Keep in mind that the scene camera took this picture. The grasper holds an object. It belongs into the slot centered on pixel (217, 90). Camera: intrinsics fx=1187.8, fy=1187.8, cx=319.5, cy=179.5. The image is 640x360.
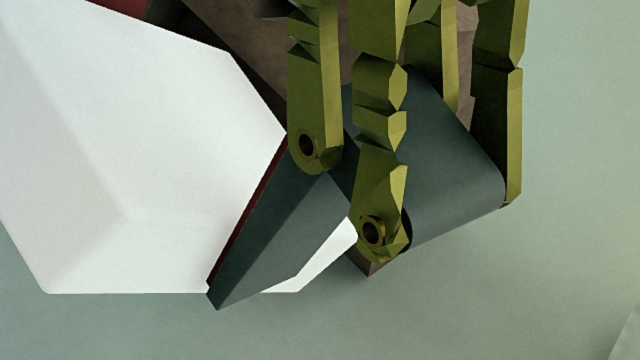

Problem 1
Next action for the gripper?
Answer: Tilt the object's tail end 12 degrees down in the image and 14 degrees away from the camera, pivoting on its leading end. Turn it 10 degrees counterclockwise, as seen from its tail end. Shift the object 23 mm up in the image and 18 mm away from the camera. Then guide it straight in.
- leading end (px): (262, 169)
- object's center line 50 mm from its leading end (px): (160, 150)
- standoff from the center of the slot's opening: 7 mm
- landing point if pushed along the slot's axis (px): (278, 166)
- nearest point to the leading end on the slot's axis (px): (200, 93)
